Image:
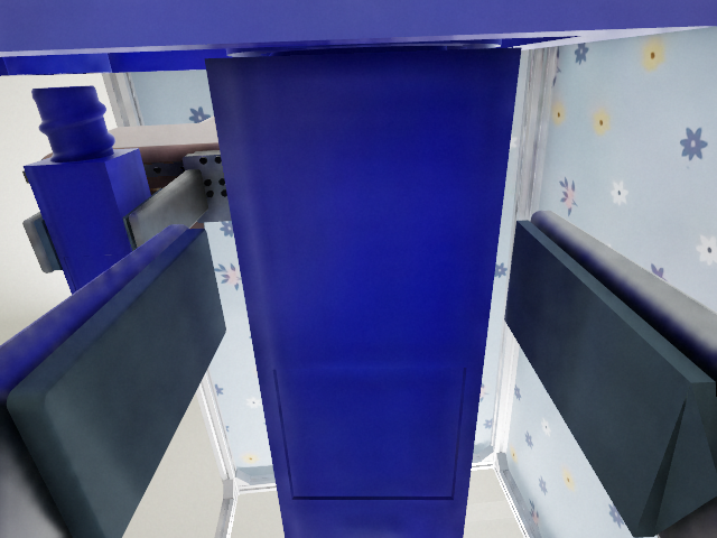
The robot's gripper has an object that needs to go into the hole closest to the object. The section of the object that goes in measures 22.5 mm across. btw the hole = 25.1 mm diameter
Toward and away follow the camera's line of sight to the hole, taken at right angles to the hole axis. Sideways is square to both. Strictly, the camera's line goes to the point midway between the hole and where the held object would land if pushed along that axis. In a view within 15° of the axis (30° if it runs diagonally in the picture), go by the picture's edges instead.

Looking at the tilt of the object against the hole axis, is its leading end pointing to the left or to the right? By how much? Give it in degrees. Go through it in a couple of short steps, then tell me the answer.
Leading end at (63, 87)
50 mm back along its center line: (103, 215)
If it were straight, that would be at (102, 215)
The difference has a component of 1.4 px to the right
At about 2.7 px/mm, that's 1.4 / 2.7 = 0.5 mm
Its back end leans asin(0.5 / 50) = 1° that way, so its leading end points to the left
So: left, 1°

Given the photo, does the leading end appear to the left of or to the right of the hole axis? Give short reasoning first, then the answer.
Leading end at (63, 87), hole at (63, 73)
Gap along the axis ≈ 4.5 mm
Pushed straight in, it lands at (59, 73)
Its miss has a component of 3.6 px to the left
Scale that way ≈ 3.17 px/mm
Offset = 3.6 / 3.17 = 1.1 mm
So: left

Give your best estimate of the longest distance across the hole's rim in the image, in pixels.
79 px

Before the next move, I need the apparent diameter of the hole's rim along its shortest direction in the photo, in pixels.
1 px

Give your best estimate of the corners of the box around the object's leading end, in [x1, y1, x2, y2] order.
[30, 85, 94, 88]

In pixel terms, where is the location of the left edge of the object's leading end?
(30, 88)

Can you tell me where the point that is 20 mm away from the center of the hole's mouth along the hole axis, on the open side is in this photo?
(79, 129)
